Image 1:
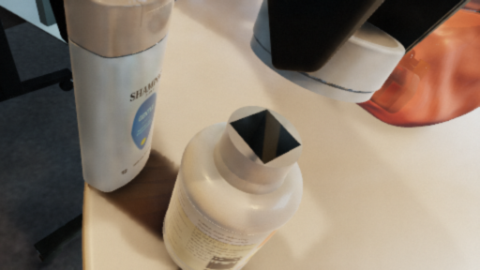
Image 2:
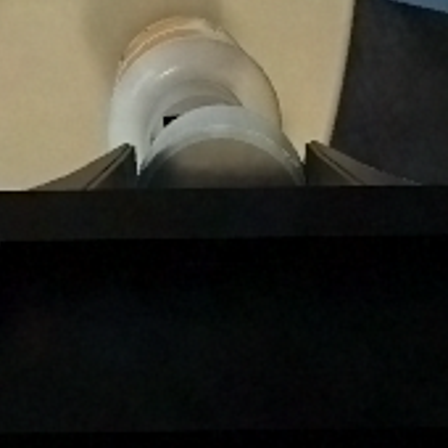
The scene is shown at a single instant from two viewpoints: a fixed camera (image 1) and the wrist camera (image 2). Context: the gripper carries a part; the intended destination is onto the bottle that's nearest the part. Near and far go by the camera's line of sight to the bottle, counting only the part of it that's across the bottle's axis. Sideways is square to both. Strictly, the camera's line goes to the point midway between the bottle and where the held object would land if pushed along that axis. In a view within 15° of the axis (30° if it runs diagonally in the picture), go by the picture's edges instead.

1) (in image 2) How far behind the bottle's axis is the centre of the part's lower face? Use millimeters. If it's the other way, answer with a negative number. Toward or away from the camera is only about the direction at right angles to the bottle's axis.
-1.7

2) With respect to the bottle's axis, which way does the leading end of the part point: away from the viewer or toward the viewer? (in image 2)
Toward

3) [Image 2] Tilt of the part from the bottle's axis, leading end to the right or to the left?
Right

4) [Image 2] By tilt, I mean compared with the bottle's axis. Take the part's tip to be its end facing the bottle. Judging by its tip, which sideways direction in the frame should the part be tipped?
Left

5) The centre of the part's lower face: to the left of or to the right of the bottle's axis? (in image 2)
Right

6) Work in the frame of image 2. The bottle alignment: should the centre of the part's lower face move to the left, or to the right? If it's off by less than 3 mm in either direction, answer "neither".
neither
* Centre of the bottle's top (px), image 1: [265, 134]
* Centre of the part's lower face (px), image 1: [311, 64]
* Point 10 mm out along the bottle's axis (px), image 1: [276, 116]
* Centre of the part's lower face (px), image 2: [222, 186]
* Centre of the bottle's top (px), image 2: [202, 151]
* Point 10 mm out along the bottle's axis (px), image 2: [205, 162]
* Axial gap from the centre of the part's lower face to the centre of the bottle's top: 34.8 mm
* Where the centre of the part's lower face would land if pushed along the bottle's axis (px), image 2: [208, 142]
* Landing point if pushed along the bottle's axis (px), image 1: [266, 139]

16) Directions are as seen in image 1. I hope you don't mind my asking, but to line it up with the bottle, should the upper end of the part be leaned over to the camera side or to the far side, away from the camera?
Camera side
